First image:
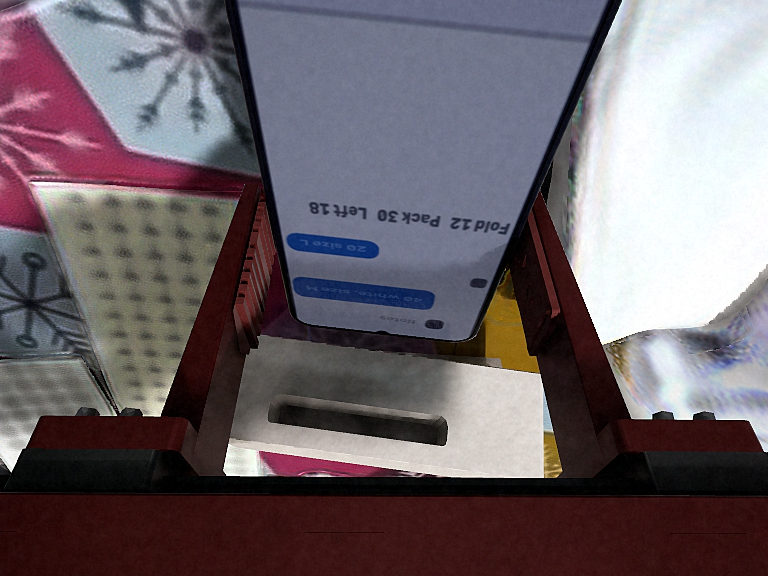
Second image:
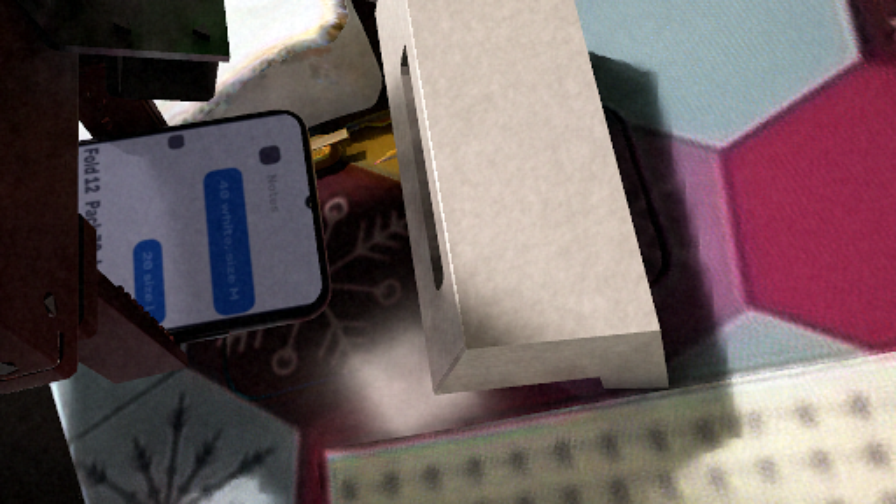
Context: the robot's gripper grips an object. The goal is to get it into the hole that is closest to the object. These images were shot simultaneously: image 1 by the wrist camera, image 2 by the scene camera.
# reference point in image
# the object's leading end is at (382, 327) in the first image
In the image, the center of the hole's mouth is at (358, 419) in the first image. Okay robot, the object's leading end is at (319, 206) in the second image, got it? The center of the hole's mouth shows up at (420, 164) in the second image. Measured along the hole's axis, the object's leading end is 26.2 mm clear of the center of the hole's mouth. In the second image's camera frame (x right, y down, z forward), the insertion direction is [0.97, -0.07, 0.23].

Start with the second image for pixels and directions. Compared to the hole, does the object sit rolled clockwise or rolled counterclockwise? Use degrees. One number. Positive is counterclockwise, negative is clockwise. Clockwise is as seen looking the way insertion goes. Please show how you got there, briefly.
Across its leading end, its midline runs from (308, 121) to (332, 299)
Matched to the hole, that would run from (307, 120) to (332, 300)
So it's rolled about 1° counterclockwise
Final answer: 1
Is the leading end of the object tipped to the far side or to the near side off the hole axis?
Near side
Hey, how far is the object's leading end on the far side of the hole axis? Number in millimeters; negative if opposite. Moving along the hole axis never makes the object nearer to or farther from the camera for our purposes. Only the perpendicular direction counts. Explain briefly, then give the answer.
Leading end at (319, 206), hole at (420, 164)
Gap along the axis ≈ 26.2 mm
Pushed straight in, it lands at (402, 201)
Its miss has a component of 19.8 px to the far side
Scale that way ≈ 0.64 px/mm
Offset = 19.8 / 0.64 = 30.9 mm
Final answer: 30.9
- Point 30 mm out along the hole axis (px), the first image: (359, 407)
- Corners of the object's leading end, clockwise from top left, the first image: (305, 309), (461, 327), (461, 345), (302, 327)
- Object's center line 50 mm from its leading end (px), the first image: (390, 248)
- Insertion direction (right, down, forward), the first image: [-0.06, 0.39, 0.92]
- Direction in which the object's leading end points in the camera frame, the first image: [-0.05, 0.56, 0.83]
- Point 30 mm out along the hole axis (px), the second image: (313, 169)
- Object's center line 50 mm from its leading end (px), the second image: (158, 233)
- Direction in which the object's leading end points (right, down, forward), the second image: [0.98, -0.17, 0.07]
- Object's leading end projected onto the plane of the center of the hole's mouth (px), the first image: (379, 346)
